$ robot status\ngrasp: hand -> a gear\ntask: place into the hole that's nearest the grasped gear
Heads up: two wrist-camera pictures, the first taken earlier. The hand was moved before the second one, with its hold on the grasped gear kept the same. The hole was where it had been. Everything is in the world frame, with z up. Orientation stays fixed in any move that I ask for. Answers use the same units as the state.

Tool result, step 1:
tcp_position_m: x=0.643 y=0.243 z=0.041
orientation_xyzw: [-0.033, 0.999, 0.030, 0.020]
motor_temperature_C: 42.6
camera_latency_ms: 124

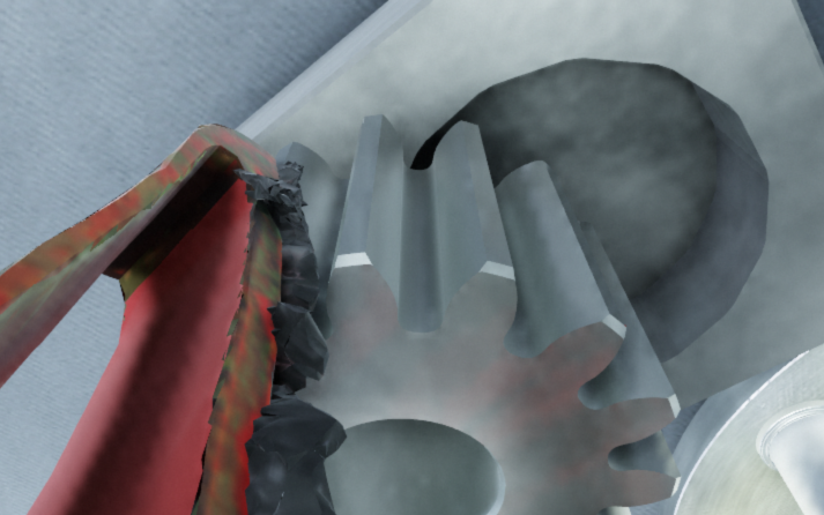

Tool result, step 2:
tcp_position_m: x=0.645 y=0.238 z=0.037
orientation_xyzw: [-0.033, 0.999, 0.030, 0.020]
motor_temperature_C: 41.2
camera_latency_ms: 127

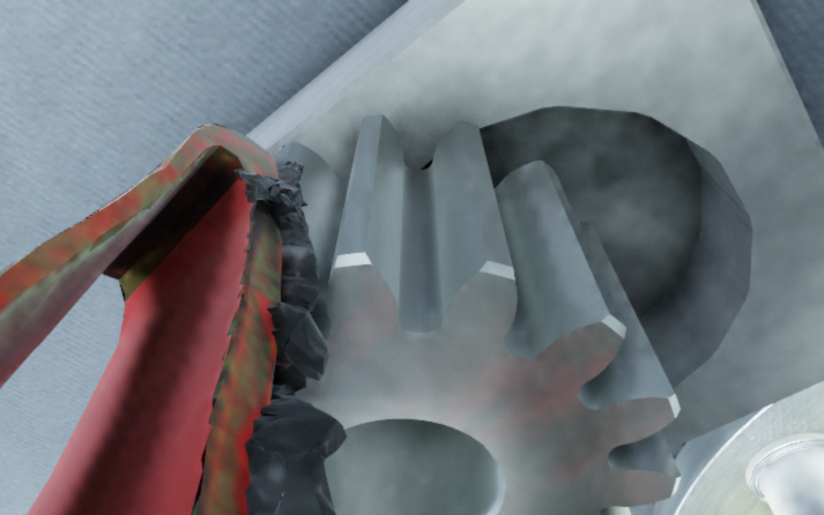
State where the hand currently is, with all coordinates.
x=0.645 y=0.238 z=0.037
